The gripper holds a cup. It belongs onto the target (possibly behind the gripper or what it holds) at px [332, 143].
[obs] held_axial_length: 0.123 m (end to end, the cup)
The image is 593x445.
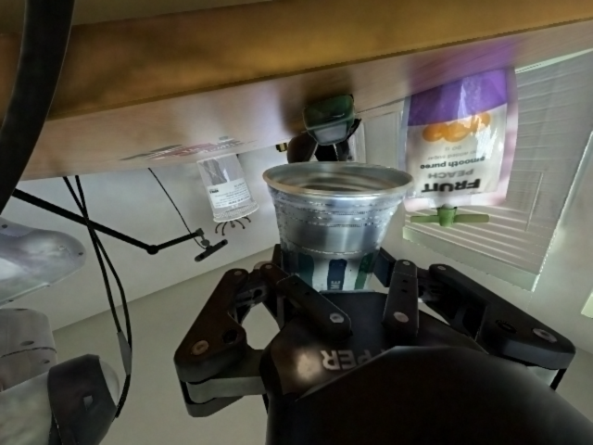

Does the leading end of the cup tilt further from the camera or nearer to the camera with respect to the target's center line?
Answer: Nearer

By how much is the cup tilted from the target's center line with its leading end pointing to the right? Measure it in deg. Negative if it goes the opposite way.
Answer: +13

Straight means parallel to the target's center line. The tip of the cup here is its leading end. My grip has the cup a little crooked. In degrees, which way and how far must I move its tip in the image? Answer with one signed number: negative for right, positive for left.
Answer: 13°
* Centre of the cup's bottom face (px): x=333, y=171
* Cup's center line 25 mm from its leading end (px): x=330, y=205
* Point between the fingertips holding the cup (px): x=323, y=248
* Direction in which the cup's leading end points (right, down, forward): [0.00, -0.89, -0.45]
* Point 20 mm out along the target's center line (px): x=336, y=173
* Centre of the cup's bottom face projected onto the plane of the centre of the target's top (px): x=329, y=144
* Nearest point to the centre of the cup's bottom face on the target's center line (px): x=336, y=169
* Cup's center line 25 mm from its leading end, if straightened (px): x=338, y=205
